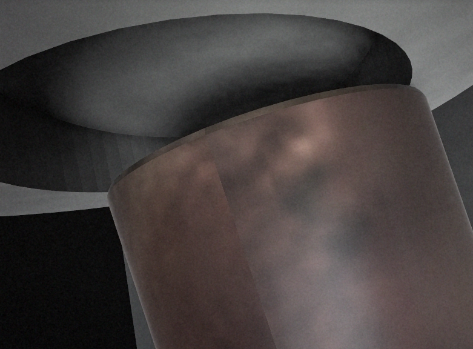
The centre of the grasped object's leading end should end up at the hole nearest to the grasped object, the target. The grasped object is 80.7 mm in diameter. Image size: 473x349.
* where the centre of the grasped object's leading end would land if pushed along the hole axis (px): (278,147)
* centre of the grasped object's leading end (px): (281,159)
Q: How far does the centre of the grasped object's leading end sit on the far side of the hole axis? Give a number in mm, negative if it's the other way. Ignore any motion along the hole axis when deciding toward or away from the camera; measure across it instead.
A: 11
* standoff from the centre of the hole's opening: 4 mm
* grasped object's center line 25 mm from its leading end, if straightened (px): (304,243)
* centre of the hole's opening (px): (239,146)
